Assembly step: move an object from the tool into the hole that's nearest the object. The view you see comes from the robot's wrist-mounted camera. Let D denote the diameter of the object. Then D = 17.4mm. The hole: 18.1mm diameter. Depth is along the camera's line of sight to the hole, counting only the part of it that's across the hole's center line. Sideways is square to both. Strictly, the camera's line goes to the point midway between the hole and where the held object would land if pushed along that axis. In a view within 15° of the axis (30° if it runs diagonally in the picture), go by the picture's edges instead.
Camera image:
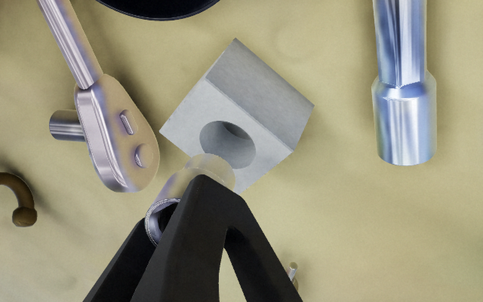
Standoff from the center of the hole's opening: 19.1 mm
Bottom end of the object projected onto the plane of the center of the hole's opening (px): (235, 133)
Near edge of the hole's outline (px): (238, 126)
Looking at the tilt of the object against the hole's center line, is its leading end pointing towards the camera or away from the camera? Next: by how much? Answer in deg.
Away, 15 degrees
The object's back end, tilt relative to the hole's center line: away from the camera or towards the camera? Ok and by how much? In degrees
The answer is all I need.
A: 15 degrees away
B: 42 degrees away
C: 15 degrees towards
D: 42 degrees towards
C
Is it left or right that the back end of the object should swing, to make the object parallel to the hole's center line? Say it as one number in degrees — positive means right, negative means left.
-2
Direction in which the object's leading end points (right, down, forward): [0.22, -0.46, 0.86]
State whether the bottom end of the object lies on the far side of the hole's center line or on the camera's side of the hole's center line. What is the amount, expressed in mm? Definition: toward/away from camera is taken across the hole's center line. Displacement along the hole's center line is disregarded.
Camera's side, 5.8 mm
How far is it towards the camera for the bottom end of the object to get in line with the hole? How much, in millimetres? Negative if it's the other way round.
-5.8
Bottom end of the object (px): (209, 176)
